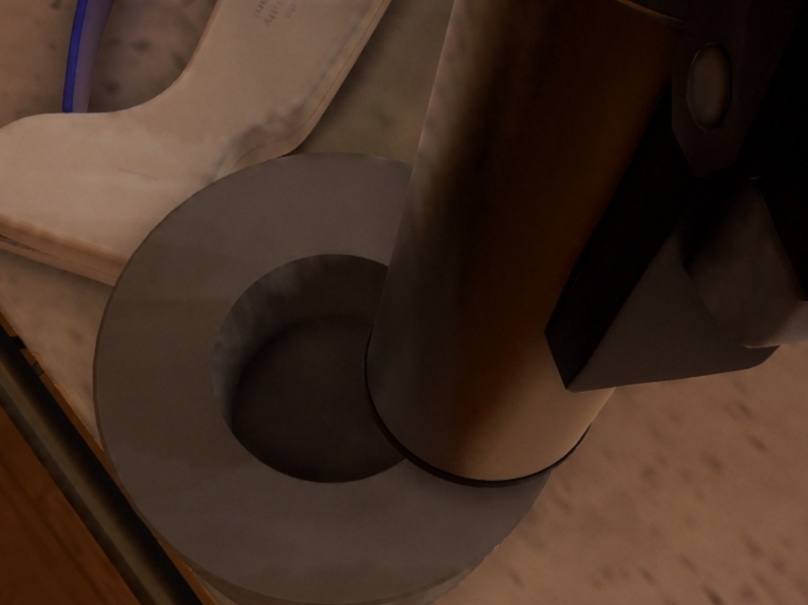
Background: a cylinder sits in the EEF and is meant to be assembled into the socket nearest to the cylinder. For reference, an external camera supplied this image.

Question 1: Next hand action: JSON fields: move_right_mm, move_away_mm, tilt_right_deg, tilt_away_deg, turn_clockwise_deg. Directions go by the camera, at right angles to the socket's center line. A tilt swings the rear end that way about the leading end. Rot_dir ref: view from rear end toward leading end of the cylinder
{"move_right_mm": -21.4, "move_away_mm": 2.3, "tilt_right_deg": -3, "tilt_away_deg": -12, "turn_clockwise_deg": 0}
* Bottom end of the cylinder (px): [479, 378]
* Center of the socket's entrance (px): [332, 364]
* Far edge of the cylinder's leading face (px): [491, 281]
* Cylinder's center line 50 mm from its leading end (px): [585, 144]
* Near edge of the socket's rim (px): [309, 481]
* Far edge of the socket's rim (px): [354, 255]
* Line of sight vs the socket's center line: 17 degrees
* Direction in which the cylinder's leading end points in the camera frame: [-0.11, 0.46, 0.88]
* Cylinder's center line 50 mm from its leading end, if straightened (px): [543, 227]
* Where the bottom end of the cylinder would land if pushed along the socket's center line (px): [468, 404]
